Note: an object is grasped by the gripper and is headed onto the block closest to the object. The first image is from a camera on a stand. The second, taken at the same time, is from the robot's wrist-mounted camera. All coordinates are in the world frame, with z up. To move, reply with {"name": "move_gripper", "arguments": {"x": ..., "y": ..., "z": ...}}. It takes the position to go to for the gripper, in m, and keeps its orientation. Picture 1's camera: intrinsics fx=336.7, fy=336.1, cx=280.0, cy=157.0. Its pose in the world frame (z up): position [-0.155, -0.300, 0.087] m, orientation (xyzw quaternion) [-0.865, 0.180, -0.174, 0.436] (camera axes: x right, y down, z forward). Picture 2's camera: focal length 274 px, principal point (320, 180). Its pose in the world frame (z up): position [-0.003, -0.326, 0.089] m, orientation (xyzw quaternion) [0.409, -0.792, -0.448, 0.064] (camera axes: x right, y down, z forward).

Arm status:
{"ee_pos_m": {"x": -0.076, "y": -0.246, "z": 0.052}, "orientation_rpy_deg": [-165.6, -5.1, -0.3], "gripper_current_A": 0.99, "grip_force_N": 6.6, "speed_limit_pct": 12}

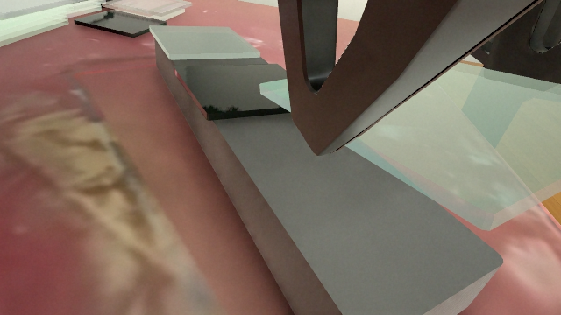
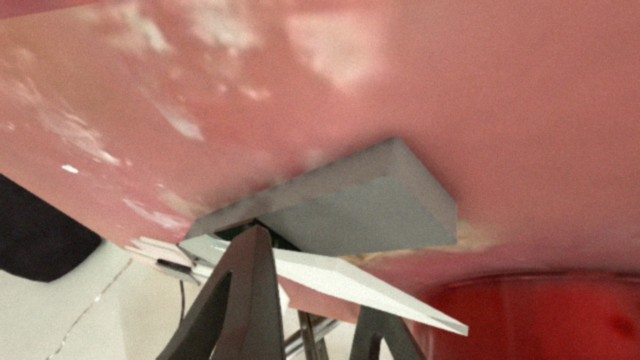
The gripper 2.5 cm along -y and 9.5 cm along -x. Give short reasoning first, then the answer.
Now at {"x": -0.076, "y": -0.246, "z": 0.052}
Move by {"x": -0.095, "y": -0.025, "z": 0.000}
x: -0.076 - 0.095 = -0.171
y: -0.246 - 0.025 = -0.271
z: 0.052 + 0.000 = 0.052
=> {"name": "move_gripper", "arguments": {"x": -0.171, "y": -0.271, "z": 0.052}}

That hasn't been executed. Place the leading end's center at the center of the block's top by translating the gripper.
{"name": "move_gripper", "arguments": {"x": -0.090, "y": -0.232, "z": 0.020}}
